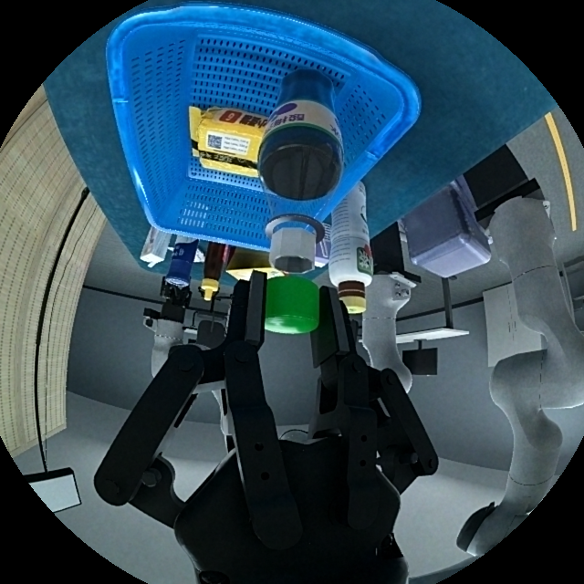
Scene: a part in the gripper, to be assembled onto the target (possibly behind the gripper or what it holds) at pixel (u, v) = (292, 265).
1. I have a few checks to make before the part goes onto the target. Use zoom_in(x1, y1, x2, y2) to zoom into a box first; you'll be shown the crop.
zoom_in(230, 220, 340, 330)
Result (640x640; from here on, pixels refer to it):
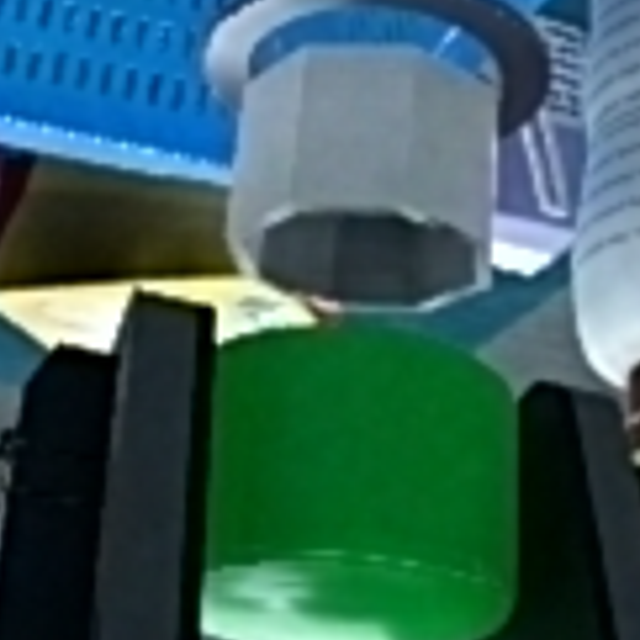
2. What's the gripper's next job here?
Tilt the part's rear end 9° away from the viewer, pivoting on its leading end. Move the part 2 mm toward the viewer. Then push it straight on.
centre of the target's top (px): (361, 262)
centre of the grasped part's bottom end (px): (344, 409)
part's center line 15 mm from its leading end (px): (333, 569)
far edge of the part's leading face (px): (339, 476)
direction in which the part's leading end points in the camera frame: [0.05, -0.90, 0.43]
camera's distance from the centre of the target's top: 11.9 cm
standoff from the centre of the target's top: 14 mm
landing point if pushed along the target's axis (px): (355, 269)
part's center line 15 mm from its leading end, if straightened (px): (330, 575)
